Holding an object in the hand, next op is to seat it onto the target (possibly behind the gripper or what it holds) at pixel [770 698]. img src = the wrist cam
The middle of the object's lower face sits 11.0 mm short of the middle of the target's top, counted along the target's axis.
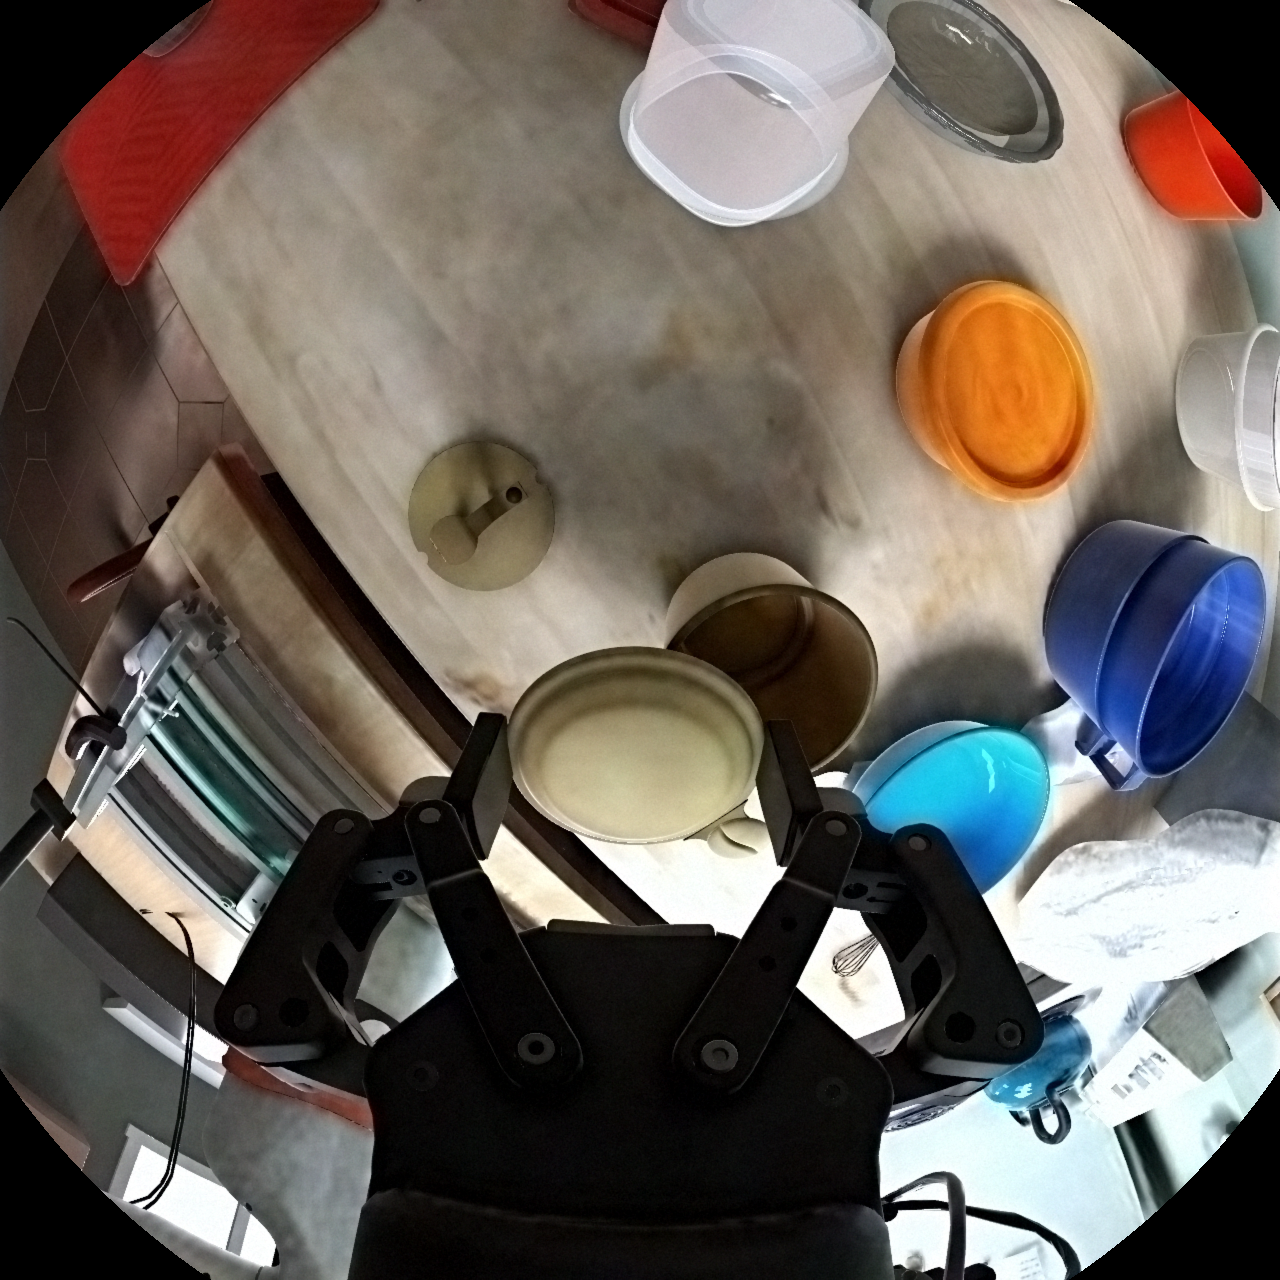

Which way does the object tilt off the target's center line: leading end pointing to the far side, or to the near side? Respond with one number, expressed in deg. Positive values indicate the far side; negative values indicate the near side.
-4

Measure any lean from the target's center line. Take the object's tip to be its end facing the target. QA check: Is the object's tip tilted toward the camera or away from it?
The tip is tilted 4° toward the camera.

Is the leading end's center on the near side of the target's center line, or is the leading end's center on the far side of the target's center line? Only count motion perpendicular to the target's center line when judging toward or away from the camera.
far side

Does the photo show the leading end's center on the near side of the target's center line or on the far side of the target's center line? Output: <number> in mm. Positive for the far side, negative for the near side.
4.4

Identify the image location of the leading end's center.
(635, 758)

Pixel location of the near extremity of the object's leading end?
(603, 648)

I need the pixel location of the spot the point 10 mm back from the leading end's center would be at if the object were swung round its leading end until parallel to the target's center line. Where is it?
(635, 780)

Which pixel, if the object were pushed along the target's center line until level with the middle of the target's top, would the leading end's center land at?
(635, 736)

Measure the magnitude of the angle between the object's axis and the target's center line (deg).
4 degrees
